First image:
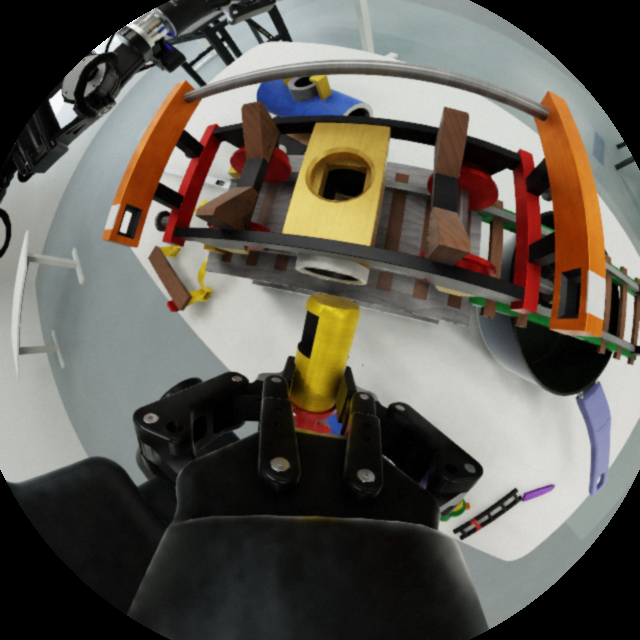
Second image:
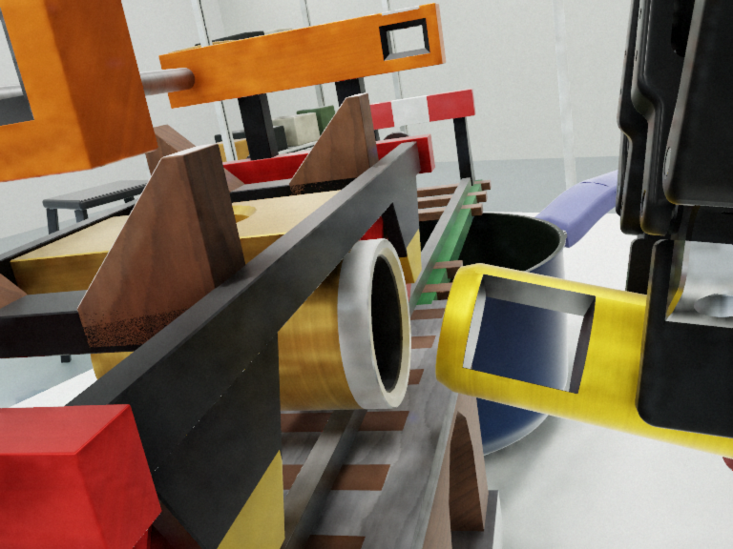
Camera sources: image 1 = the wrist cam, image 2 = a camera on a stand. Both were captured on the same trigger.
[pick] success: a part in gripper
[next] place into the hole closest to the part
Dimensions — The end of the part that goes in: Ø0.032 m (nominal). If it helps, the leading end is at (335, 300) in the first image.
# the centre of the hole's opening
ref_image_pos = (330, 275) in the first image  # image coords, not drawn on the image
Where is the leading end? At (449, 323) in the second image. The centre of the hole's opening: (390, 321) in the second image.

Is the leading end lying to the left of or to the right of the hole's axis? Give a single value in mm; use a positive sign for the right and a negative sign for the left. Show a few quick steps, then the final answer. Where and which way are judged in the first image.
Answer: Leading end at (335, 300), hole at (330, 275)
Gap along the axis ≈ 13.3 mm
Pushed straight in, it lands at (340, 278)
Its miss has a component of 9.8 px to the right
Scale that way ≈ 1.78 px/mm
Offset = 9.8 / 1.78 = 5.5 mm
Answer: 5.5

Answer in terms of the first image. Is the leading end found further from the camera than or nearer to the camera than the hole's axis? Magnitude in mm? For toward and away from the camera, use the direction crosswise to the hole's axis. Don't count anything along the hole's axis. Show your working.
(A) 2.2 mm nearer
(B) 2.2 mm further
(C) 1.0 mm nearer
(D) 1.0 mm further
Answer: The first image: leading end at (335, 300), hole at (330, 275)
The second image: leading end at (449, 323), hole at (390, 321)
Let g be the gap along the axis, d the offset away from the first image's camera, and s the offset to the right in the first image
s ≈ 5.5 mm
In the first image it looks 13.4 mm out along the axis: 0.99 g + 0.12 d = 13.4
In the second image it looks 1.1 mm across the axis (down is positive): 0.98 d - 0.19 s = 1.1
Solving: g = 13.3 mm, d = 2.2 mm
Answer: B

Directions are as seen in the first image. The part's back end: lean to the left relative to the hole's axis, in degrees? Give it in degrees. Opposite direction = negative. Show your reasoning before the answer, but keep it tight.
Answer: Leading end at (335, 300)
50 mm back along its center line: (317, 375)
If it were straight, that would be at (316, 384)
The difference has a component of 0.8 px to the left
At about 1.63 px/mm, that's 0.8 / 1.63 = 0.5 mm
Its back end leans asin(0.5 / 50) = 1° that way, so its leading end points to the right
Answer: 1

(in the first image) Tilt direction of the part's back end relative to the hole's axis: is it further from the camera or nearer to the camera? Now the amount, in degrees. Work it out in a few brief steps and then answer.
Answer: If it were straight, the part would be seen about 89° from end-on
It's seen about 103° from end-on
Its back end leans 103 - 89 = 14° further from the camera, so its leading end points nearer to the camera
Answer: 14 degrees further
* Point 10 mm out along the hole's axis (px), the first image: (326, 293)
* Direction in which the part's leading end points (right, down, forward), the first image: [0.21, -0.92, -0.32]
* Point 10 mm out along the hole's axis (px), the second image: (431, 319)
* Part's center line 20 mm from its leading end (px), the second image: (531, 341)
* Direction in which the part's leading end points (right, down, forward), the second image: [-0.95, -0.19, 0.24]
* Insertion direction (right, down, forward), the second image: [-0.96, 0.06, 0.27]
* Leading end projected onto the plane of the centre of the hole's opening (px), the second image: (396, 325)

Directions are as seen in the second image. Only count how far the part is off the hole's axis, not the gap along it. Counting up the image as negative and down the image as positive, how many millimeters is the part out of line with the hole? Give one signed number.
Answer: +1.1 mm
